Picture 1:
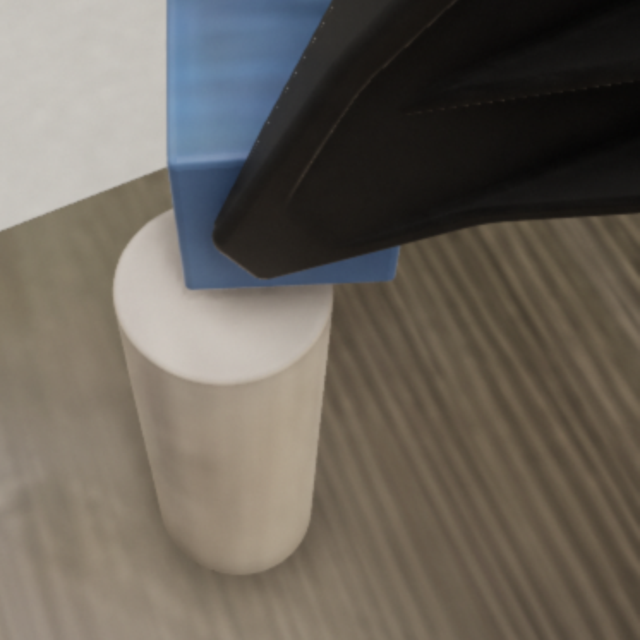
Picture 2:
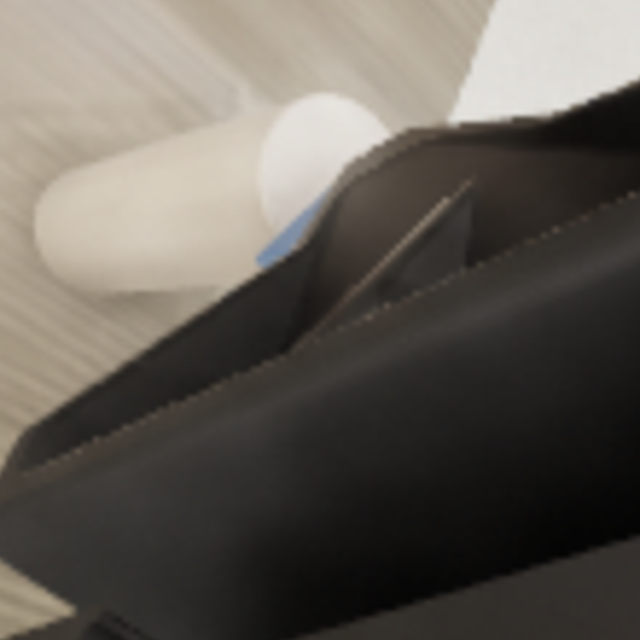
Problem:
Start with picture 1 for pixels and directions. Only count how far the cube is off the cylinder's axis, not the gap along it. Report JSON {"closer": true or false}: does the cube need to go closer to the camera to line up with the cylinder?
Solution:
{"closer": true}

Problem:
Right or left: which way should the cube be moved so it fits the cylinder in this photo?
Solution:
left

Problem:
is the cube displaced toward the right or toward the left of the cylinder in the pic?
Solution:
toward the right

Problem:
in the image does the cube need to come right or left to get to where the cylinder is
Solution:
left
